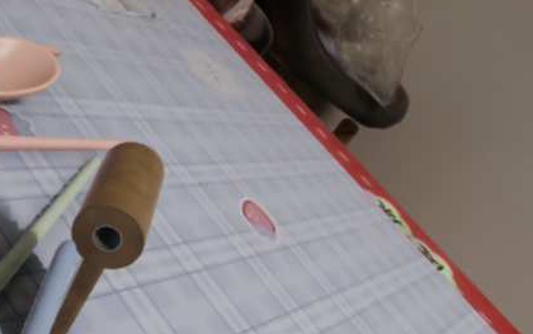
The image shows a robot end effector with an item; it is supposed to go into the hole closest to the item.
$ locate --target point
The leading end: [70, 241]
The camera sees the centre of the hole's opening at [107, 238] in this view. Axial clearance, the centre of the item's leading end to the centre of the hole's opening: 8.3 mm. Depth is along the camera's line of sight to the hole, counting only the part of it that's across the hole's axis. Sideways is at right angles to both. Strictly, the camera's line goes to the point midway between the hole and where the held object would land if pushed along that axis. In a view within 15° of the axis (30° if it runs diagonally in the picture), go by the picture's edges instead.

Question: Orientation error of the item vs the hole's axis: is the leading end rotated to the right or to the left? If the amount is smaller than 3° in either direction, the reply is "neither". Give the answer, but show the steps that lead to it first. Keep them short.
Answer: Leading end at [70, 241]
20 mm back along its center line: [52, 289]
If it were straight, that would be at [49, 287]
The difference has a component of 3.4 px to the right
At about 4.4 px/mm, that's 3.4 / 4.4 = 0.8 mm
Its rear end leans asin(0.8 / 20) = 2° that way, so its leading end points to the left
Final answer: neither
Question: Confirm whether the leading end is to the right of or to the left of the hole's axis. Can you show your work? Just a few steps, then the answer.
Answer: Leading end at [70, 241], hole at [107, 238]
Gap along the axis ≈ 8.3 mm
Pushed straight in, it lands at [78, 225]
Its miss has a component of 32.2 px to the left
Scale that way ≈ 3.81 px/mm
Offset = 32.2 / 3.81 = 8.5 mm
Final answer: left
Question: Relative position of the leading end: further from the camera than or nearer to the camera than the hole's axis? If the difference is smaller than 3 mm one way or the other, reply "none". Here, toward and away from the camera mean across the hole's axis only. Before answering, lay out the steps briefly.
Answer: Leading end at [70, 241], hole at [107, 238]
Gap along the axis ≈ 8.3 mm
Pushed straight in, it lands at [78, 225]
Its miss has a component of 0.7 px nearer to the camera
Scale that way ≈ 3.18 px/mm
Offset = 0.7 / 3.18 = 0.2 mm
Final answer: none
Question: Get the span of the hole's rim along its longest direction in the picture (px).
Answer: 28
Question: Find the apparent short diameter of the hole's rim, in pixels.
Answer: 23
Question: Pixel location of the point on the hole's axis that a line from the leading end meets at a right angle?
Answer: [100, 255]
